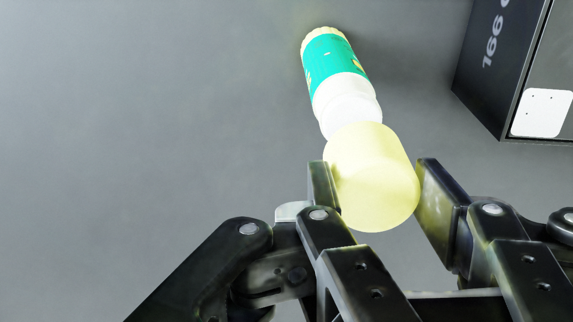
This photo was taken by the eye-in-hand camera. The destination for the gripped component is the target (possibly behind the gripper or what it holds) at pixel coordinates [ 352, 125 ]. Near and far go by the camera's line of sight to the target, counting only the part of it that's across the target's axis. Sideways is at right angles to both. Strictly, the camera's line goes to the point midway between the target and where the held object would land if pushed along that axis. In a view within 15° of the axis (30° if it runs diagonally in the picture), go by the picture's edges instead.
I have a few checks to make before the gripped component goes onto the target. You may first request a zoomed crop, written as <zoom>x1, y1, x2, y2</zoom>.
<zoom>290, 70, 450, 230</zoom>
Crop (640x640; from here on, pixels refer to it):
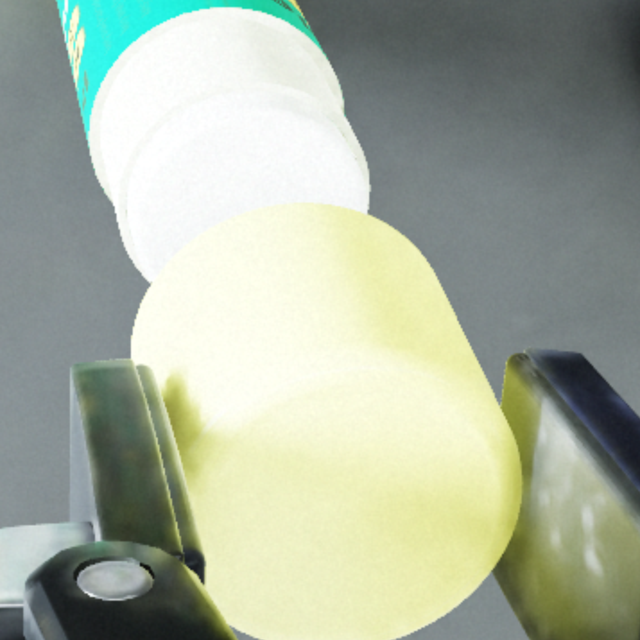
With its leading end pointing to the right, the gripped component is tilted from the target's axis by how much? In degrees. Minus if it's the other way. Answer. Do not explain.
1
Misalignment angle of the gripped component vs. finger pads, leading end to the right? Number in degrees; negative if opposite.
0
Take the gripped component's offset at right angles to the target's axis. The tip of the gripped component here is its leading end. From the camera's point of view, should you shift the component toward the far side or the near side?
The near side
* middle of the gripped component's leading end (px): (288, 345)
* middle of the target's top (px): (250, 221)
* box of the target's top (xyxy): [131, 109, 370, 326]
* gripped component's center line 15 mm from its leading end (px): (316, 426)
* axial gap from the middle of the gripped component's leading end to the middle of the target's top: 19 mm
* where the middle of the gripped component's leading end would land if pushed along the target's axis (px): (257, 258)
